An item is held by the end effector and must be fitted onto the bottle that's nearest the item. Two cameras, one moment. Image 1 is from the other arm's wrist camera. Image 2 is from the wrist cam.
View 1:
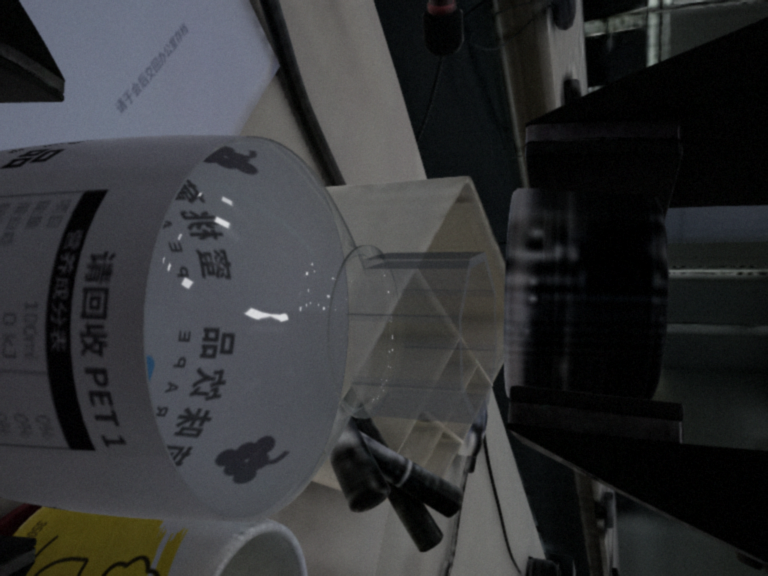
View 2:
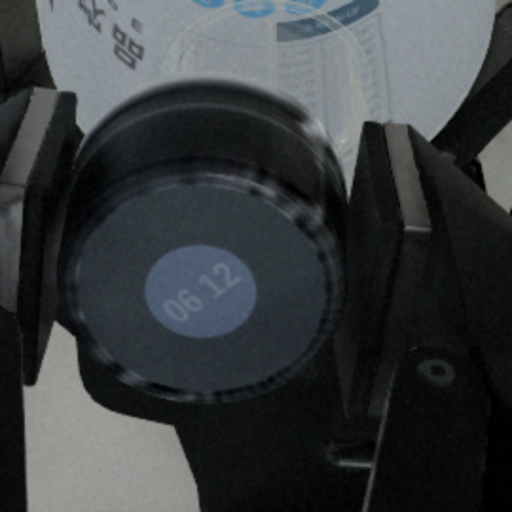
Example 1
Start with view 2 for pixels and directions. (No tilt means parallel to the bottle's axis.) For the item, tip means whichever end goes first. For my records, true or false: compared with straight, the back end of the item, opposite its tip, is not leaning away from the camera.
True
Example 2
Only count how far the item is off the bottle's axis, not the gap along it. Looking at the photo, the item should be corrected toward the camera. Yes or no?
No
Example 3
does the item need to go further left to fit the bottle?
no
